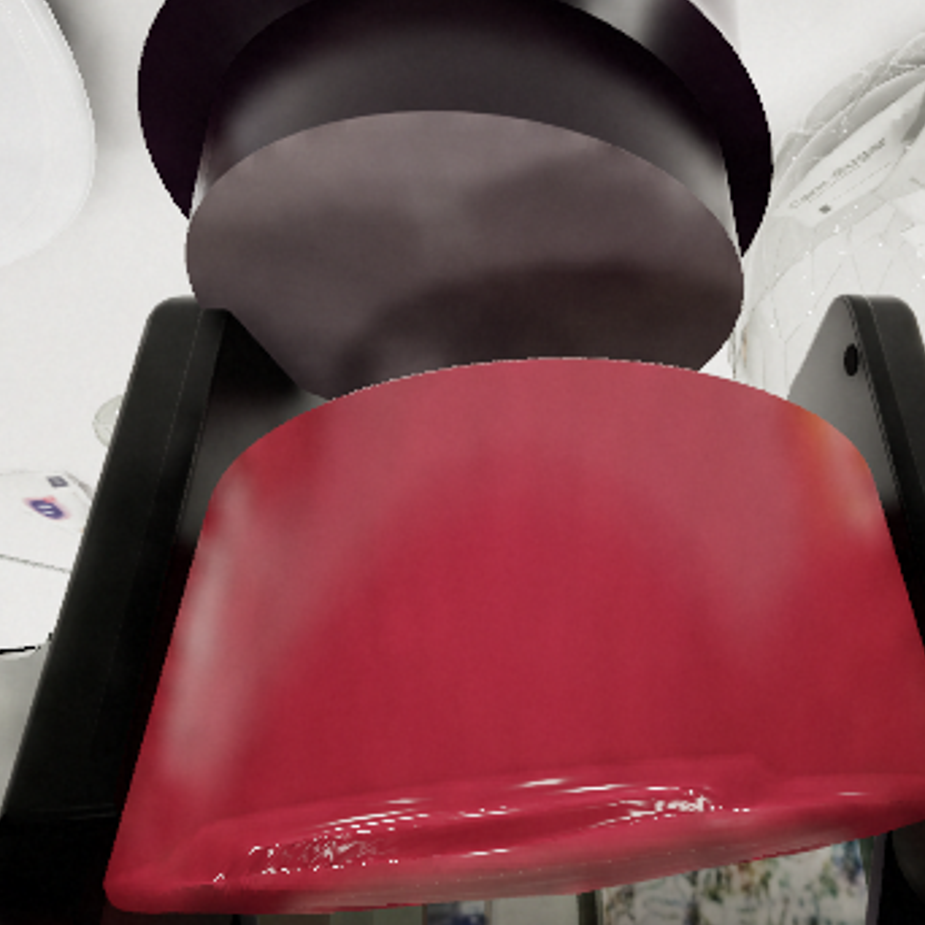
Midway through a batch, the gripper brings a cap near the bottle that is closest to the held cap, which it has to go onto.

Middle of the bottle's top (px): (492, 324)
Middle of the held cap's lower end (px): (568, 558)
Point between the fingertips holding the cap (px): (562, 330)
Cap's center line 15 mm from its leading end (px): (574, 755)
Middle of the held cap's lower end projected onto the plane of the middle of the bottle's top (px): (558, 356)
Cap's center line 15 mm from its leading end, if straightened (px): (578, 758)

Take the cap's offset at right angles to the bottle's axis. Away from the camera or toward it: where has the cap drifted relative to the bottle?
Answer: Away from it

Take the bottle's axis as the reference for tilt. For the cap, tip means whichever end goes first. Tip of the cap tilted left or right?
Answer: Right

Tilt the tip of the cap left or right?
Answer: Left

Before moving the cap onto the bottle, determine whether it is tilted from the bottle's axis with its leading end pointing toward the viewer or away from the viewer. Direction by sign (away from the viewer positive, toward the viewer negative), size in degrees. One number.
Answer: 11

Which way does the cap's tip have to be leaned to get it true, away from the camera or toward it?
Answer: Toward
